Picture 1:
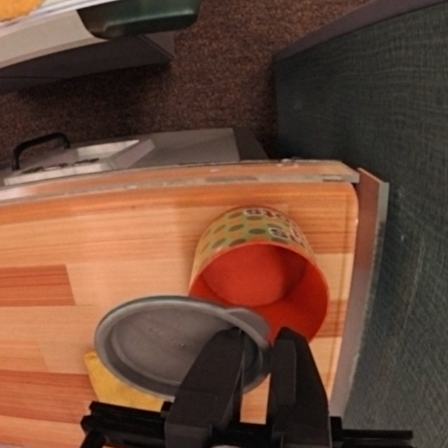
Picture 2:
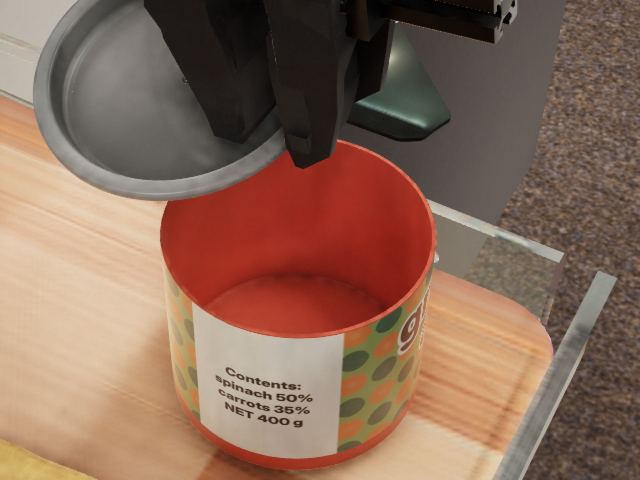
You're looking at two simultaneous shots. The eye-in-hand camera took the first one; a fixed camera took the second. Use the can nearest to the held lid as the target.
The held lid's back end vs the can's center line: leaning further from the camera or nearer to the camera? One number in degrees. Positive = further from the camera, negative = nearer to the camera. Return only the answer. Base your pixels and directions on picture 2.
-12
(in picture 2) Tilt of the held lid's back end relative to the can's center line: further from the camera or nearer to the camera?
nearer
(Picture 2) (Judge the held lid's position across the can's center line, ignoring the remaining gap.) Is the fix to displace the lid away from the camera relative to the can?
No
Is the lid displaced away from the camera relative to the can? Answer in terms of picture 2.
Yes
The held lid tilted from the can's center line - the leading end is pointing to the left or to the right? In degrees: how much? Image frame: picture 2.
right, 11°
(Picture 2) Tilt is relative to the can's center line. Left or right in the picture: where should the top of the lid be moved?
Right
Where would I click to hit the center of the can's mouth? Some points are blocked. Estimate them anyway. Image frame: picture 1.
(259, 309)
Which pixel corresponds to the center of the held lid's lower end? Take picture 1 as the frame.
(184, 346)
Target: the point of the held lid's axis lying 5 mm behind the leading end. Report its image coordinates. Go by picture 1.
(182, 357)
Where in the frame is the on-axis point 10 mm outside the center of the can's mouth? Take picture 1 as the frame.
(261, 321)
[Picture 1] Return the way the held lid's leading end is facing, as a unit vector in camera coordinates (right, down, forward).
[0.11, -0.71, 0.69]
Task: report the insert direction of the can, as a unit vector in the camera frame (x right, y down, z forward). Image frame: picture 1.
[0.09, -0.49, 0.87]
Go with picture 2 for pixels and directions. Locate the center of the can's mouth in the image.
(298, 228)
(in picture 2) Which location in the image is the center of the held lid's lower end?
(186, 84)
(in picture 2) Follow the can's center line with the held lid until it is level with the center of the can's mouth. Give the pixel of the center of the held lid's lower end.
(193, 177)
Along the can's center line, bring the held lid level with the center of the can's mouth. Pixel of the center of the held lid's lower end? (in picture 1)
(191, 306)
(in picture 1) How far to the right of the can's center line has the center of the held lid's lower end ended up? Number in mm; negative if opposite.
-30
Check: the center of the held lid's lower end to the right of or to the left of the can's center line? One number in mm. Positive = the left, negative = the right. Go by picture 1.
30
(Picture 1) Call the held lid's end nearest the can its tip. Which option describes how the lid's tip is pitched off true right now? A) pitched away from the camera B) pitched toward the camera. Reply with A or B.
B
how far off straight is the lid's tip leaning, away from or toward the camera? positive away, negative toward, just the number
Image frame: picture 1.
-16°
